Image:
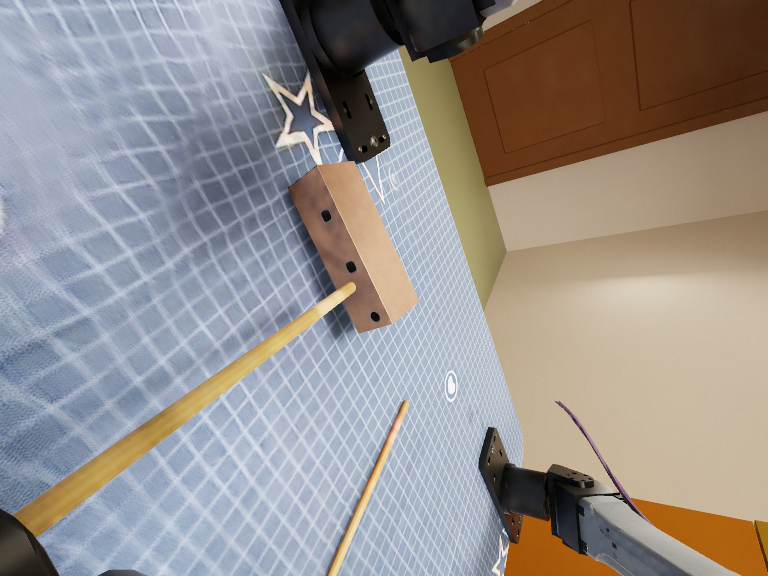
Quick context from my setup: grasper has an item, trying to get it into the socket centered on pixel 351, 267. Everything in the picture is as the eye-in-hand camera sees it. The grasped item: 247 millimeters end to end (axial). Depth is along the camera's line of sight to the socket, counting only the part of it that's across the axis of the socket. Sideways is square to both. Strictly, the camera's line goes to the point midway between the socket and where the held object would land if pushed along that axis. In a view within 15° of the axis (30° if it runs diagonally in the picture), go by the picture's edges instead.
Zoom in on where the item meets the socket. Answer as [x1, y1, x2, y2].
[300, 220, 400, 320]
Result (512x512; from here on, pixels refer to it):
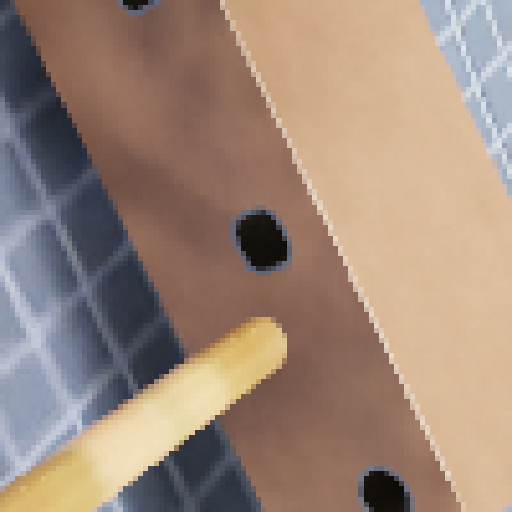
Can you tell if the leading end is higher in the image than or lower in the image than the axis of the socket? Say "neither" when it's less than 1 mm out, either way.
Lower
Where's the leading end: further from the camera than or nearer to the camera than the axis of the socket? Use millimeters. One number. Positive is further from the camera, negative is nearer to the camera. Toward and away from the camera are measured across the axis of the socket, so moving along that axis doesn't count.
-10.7
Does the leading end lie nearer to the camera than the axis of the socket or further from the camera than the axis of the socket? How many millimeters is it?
Nearer, 10.7 mm
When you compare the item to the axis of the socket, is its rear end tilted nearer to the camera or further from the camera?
Nearer
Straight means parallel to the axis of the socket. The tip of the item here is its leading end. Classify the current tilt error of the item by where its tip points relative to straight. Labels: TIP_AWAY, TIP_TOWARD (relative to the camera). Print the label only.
TIP_AWAY
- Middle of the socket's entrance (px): (261, 241)
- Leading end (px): (266, 339)
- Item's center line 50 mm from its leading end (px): (91, 467)
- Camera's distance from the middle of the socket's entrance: 25.5 cm
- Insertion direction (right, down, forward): [0.51, -0.34, 0.79]
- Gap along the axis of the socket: 20.8 mm
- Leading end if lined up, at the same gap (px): (168, 288)
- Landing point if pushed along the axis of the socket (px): (355, 288)
